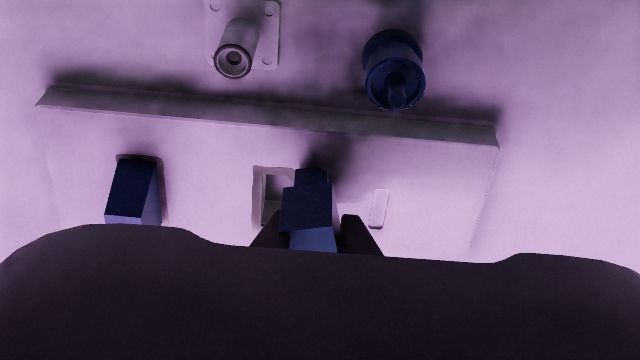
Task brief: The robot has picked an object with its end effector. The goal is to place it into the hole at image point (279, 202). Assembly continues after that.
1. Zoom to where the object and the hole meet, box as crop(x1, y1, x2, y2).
crop(200, 80, 420, 300)
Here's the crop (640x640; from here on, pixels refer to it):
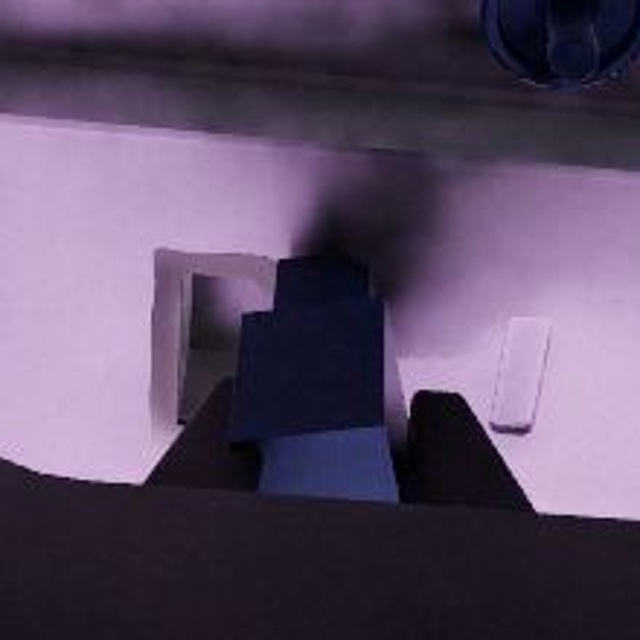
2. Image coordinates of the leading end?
(337, 327)
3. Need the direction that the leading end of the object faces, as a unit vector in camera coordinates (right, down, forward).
[0.02, -0.59, 0.81]
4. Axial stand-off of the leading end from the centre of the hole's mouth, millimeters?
2.0 mm
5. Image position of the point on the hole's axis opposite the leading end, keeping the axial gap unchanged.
(230, 370)
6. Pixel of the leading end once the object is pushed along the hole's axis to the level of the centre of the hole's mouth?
(337, 313)
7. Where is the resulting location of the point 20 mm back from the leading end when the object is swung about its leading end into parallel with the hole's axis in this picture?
(327, 478)
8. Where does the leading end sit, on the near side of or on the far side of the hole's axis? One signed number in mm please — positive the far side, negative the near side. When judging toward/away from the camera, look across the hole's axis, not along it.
-6.3
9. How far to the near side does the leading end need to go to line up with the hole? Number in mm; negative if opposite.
-6.3
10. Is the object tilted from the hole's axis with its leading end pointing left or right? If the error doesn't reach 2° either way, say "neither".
neither
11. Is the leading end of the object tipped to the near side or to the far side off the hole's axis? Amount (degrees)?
far side, 0.7°
